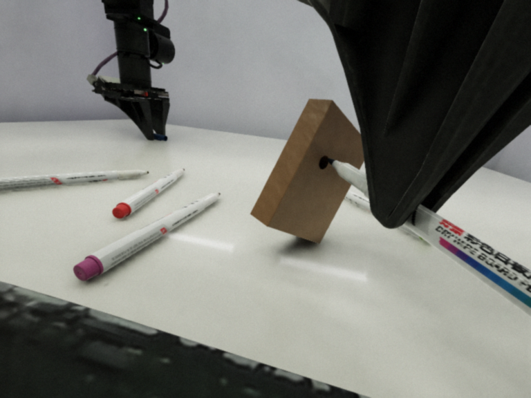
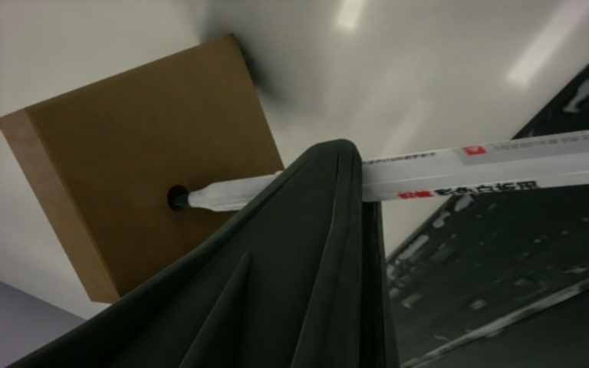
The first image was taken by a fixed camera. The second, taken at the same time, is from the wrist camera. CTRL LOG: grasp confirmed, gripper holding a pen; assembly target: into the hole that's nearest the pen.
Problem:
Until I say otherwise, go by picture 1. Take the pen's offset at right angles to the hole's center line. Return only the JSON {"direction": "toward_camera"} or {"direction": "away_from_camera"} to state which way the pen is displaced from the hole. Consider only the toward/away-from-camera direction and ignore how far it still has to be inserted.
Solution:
{"direction": "away_from_camera"}
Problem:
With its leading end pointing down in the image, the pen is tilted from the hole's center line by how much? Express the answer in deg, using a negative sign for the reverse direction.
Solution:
-12
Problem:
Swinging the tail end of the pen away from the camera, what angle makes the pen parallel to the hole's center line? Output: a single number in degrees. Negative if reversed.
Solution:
8
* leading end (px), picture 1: (327,158)
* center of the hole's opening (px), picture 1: (323,162)
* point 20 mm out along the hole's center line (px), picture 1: (352,171)
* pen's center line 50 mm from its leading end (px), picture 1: (396,204)
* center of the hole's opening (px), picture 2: (178,198)
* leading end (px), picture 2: (173,201)
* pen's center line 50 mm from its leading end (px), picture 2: (329,184)
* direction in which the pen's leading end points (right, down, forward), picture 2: [-0.89, 0.10, 0.45]
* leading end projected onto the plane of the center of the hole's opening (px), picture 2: (171,201)
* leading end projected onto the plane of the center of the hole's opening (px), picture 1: (326,158)
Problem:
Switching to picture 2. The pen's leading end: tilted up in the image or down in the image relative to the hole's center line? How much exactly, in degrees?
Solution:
down, 1°
